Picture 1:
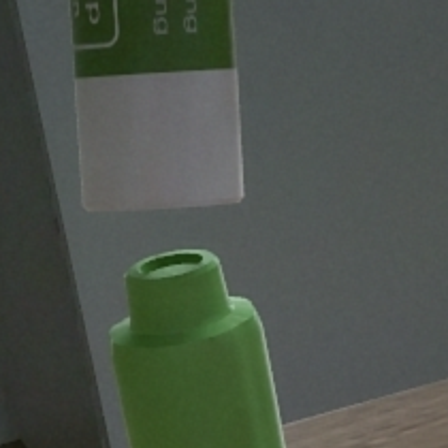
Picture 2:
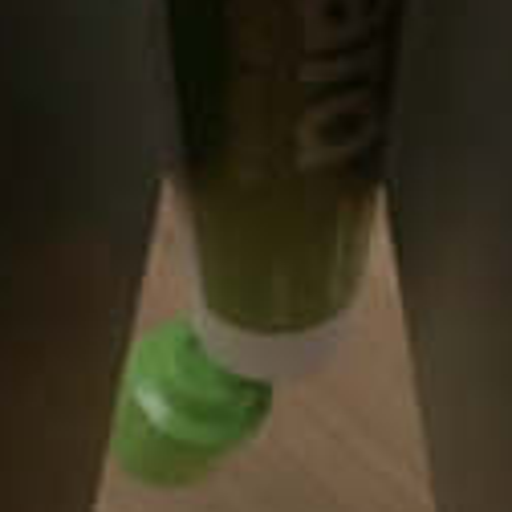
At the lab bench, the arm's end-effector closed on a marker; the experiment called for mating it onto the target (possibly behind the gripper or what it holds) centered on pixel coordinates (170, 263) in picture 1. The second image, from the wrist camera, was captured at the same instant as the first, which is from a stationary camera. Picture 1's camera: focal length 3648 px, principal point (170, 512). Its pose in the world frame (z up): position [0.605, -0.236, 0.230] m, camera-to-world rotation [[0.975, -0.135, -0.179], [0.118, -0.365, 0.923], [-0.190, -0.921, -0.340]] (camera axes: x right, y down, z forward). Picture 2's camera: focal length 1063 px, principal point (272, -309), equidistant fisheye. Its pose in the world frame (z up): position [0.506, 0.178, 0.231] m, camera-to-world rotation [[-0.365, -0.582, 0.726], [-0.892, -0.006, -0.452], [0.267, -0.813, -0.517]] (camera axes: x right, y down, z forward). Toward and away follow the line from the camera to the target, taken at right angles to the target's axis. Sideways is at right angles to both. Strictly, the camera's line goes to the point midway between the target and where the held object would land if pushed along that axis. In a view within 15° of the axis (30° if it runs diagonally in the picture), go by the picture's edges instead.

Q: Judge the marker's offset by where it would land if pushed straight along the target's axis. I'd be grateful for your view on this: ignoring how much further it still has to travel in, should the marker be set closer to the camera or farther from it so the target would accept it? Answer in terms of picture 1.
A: farther

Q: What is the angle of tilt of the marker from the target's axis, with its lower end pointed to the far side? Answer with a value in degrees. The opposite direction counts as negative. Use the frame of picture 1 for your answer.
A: -14

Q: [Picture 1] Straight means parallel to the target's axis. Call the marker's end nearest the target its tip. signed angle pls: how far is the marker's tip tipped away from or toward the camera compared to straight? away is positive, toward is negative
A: -14°

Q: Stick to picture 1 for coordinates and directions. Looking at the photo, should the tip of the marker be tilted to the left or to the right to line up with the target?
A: To the right.
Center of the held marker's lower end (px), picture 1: (163, 206)
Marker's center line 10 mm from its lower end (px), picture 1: (158, 112)
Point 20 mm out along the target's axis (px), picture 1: (134, 86)
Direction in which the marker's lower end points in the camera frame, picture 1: [0.06, 0.99, 0.11]
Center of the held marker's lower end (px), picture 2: (275, 310)
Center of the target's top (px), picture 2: (217, 359)
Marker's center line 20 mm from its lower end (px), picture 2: (275, 223)
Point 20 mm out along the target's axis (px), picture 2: (266, 287)
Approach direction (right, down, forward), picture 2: [-0.27, 0.81, 0.52]
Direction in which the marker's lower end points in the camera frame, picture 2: [0.00, 0.84, 0.54]
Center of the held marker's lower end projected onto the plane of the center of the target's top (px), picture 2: (255, 337)
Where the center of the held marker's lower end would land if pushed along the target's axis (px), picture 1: (177, 276)

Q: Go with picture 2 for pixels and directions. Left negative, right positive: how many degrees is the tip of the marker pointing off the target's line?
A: 13°

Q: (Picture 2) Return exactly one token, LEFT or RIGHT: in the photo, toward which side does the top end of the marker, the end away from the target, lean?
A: LEFT
